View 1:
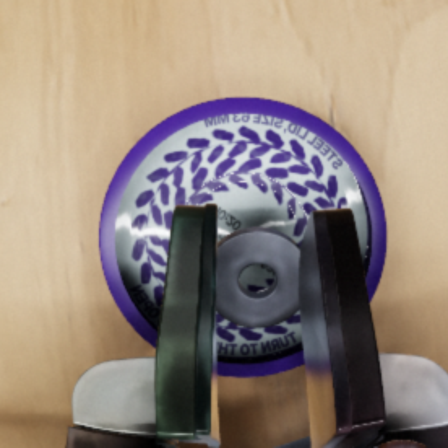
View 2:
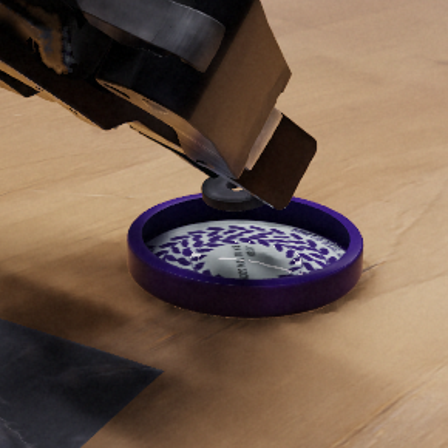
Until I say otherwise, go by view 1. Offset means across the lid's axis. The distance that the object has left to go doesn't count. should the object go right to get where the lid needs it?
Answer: no
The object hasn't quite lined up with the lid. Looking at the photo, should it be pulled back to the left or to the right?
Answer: It should be pulled back to the left.
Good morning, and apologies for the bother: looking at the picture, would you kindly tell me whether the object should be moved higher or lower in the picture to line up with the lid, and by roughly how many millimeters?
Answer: Higher, by 4.4 mm
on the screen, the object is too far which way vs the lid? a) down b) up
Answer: a
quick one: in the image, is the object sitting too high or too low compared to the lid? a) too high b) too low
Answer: b
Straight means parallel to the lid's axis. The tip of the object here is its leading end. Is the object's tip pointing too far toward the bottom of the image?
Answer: No
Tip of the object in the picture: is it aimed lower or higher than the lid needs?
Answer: higher
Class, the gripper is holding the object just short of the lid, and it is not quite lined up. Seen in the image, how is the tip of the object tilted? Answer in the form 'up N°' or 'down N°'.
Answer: up 9°
